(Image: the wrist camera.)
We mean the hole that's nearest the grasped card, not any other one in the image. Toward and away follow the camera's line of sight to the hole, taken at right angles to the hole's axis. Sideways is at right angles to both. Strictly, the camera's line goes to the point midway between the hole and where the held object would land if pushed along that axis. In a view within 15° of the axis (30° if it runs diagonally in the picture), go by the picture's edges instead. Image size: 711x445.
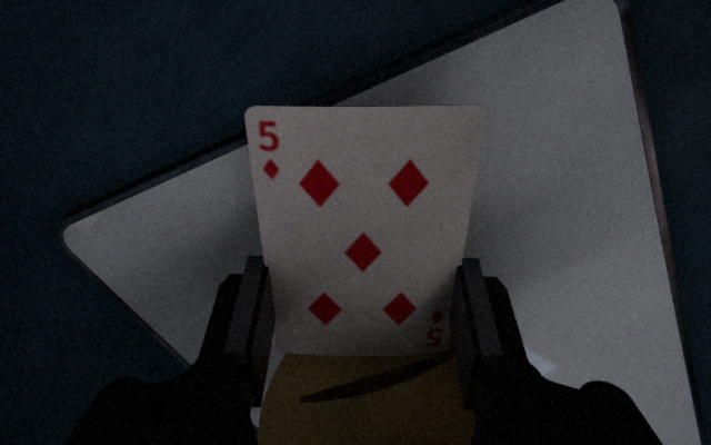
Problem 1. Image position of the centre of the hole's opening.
[378, 381]
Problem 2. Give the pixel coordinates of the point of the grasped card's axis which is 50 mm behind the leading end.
[363, 230]
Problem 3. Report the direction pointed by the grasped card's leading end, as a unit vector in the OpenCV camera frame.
[0.00, 0.79, 0.61]
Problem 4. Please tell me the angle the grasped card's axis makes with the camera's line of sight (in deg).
39°
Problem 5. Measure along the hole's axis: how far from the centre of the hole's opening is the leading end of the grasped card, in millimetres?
13.5 mm
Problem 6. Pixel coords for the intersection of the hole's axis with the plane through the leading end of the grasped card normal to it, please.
[360, 358]
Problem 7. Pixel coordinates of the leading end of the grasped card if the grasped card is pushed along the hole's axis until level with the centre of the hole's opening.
[379, 377]
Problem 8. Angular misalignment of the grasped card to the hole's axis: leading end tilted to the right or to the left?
Left
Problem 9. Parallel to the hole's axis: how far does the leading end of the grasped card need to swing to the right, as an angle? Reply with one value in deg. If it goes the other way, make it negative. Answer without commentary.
23
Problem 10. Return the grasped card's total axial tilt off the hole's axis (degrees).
26°
